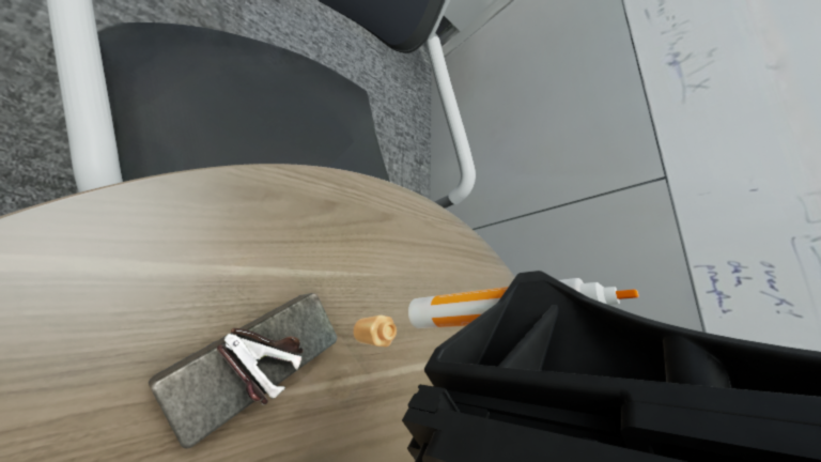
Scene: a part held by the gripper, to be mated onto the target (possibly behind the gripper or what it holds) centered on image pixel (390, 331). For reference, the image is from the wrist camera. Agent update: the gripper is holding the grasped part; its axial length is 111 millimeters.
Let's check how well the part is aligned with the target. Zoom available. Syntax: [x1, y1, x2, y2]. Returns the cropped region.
[330, 270, 450, 390]
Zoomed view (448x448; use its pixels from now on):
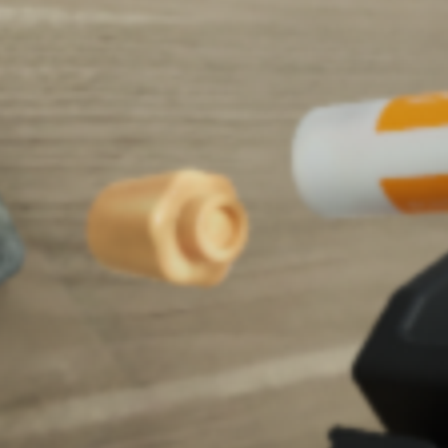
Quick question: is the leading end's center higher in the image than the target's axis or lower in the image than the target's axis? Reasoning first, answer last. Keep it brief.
Leading end at [325, 162], target at [224, 228]
Gap along the axis ≈ 11.8 mm
Pushed straight on, it lands at [278, 164]
Its miss has a component of 63.6 px up in the image
Scale that way ≈ 6.29 px/mm
Offset = 63.6 / 6.29 = 10.1 mm
=> Higher
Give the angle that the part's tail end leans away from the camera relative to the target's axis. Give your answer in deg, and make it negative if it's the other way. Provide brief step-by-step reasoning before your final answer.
If it were straight, the part would be seen about 43° from end-on
It's seen about 51° from end-on
Its tail end leans 51 - 43 = 8° farther from the camera, so its leading end points closer to the camera
=> 8
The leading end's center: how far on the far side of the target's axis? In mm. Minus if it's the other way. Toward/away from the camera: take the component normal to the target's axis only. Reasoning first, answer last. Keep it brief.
Leading end at [325, 162], target at [224, 228]
Gap along the axis ≈ 11.8 mm
Pushed straight on, it lands at [278, 164]
Its miss has a component of 54.0 px farther from the camera
Scale that way ≈ 4.74 px/mm
Offset = 54.0 / 4.74 = 11.4 mm
=> 11.4
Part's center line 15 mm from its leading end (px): [401, 155]
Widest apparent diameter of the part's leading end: 112 px
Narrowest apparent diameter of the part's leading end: 69 px
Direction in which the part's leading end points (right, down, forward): [-0.76, 0.23, 0.61]
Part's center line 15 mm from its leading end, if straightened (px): [392, 159]
